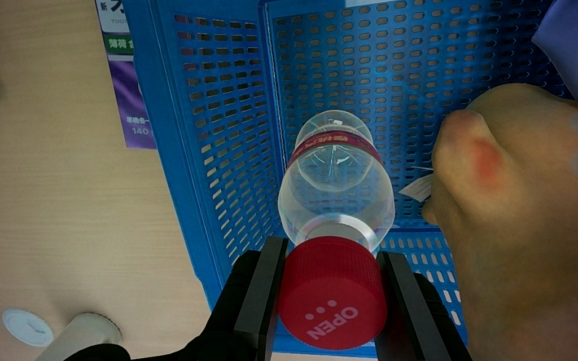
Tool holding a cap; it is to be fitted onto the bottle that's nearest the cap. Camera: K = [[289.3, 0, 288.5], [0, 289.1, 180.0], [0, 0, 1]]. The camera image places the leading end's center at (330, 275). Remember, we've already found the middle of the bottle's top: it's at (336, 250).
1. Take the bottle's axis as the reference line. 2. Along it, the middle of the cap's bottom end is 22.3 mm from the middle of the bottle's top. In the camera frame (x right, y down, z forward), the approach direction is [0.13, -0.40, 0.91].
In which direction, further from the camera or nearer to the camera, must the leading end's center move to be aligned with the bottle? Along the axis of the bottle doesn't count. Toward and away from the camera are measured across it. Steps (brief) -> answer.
Leading end at (330, 275), bottle at (336, 250)
Gap along the axis ≈ 22.3 mm
Pushed straight on, it lands at (330, 233)
Its miss has a component of 17.2 px nearer to the camera
Scale that way ≈ 2.2 px/mm
Offset = 17.2 / 2.2 = 7.8 mm
So: further
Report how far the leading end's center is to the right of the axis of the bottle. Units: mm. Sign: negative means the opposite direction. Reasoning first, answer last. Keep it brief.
Leading end at (330, 275), bottle at (336, 250)
Gap along the axis ≈ 22.3 mm
Pushed straight on, it lands at (330, 233)
Its miss has a component of 5.2 px to the left
Scale that way ≈ 2.68 px/mm
Offset = 5.2 / 2.68 = 1.9 mm
So: -1.9
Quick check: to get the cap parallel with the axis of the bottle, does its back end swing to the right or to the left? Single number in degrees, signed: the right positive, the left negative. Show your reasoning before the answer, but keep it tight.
Leading end at (330, 275)
10 mm back along its center line: (330, 301)
If it were straight, that would be at (330, 300)
The difference has a component of 0.5 px to the right
At about 3.72 px/mm, that's 0.5 / 3.72 = 0.1 mm
Its back end leans asin(0.1 / 10) = 1° that way, so its leading end points to the left
So: -1
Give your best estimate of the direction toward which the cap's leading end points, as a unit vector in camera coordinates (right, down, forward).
[0.12, -0.42, 0.90]
